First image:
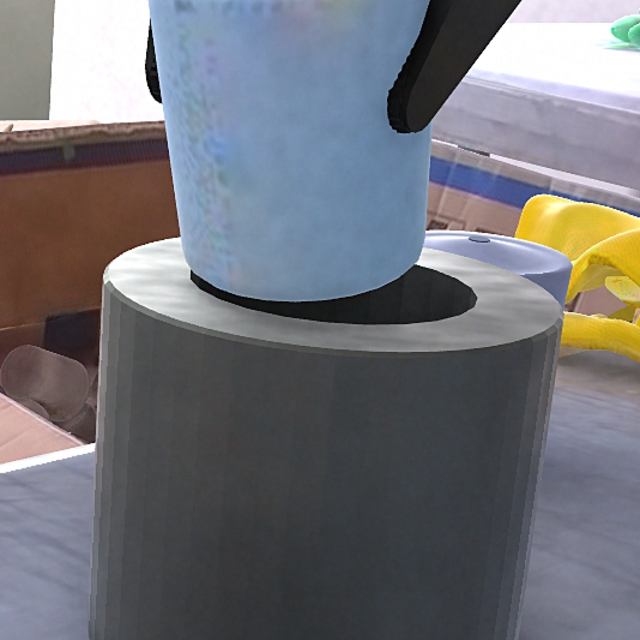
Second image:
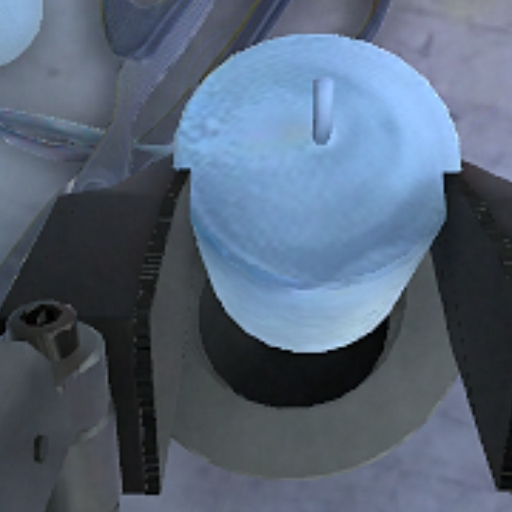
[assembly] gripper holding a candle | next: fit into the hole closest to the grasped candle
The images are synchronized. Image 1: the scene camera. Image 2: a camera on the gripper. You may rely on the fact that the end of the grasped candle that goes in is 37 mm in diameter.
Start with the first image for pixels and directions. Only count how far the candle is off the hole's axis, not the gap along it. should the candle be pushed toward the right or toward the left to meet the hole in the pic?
toward the right

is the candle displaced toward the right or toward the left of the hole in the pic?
toward the left

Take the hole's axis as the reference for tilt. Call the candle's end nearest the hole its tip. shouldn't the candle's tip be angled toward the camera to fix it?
yes

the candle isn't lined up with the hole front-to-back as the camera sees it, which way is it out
forward, toward the camera

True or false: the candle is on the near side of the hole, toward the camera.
True

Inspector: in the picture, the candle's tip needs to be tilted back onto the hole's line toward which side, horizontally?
Left

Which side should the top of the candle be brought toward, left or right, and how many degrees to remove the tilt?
Right, 6°
